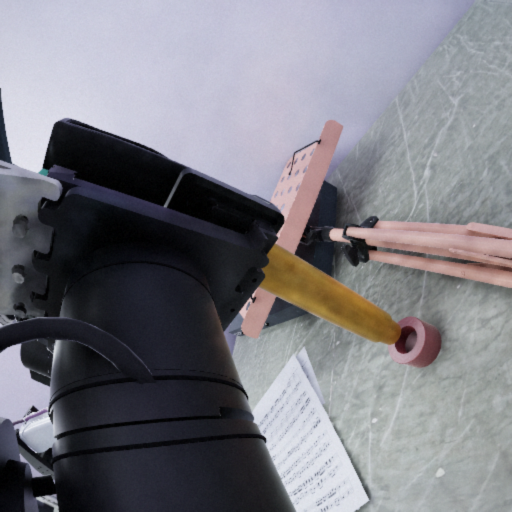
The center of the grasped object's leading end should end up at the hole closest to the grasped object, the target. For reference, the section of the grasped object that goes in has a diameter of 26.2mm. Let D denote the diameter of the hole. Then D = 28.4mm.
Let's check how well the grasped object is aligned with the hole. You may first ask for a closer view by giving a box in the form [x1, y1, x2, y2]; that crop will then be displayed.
[290, 260, 430, 400]
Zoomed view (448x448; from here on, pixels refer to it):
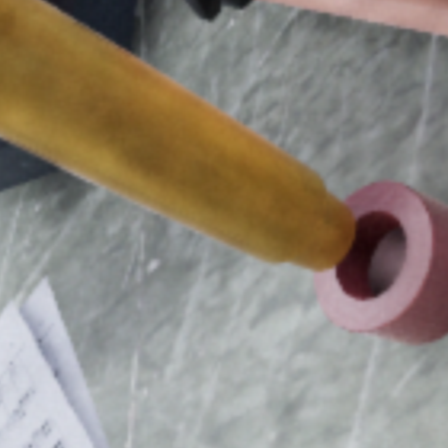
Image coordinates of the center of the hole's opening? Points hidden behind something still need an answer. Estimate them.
(370, 255)
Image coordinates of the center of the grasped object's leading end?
(326, 236)
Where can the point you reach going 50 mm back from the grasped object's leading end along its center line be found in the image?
(222, 179)
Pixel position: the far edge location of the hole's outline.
(339, 244)
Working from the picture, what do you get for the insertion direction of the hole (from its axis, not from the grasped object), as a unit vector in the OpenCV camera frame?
[0.89, 0.38, 0.24]
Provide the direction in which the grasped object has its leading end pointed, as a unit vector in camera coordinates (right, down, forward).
[0.85, 0.47, 0.23]
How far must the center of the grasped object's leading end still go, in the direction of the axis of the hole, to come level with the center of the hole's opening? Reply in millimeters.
11.3 mm
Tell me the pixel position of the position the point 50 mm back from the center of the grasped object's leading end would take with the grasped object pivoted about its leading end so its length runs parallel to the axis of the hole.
(215, 196)
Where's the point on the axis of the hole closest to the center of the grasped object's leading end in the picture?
(348, 247)
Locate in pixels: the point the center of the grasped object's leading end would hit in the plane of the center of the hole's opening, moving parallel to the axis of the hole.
(348, 244)
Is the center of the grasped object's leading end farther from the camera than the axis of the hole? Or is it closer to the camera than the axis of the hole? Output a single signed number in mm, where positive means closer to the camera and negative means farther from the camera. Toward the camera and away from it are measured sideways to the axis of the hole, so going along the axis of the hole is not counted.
-10.5
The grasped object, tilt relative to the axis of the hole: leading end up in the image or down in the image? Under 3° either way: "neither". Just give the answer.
down
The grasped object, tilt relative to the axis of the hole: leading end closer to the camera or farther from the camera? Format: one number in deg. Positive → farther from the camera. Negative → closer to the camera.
0
